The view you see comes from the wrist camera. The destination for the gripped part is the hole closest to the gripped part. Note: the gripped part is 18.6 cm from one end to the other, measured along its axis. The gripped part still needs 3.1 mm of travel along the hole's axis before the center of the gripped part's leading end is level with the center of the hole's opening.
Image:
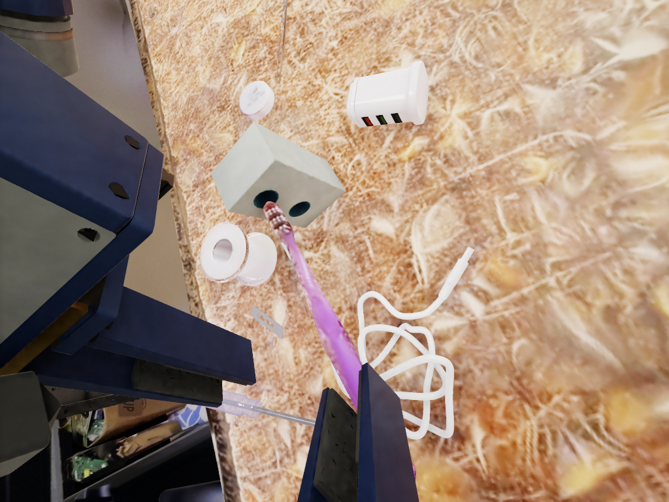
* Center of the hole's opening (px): (266, 199)
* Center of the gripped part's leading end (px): (269, 204)
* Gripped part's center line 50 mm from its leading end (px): (296, 258)
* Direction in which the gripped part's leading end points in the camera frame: [-0.44, -0.77, 0.47]
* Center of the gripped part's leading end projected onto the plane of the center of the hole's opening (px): (267, 201)

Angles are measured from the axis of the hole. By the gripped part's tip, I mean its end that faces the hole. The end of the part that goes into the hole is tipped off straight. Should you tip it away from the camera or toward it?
toward

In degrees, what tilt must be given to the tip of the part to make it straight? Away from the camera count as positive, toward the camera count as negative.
-7°
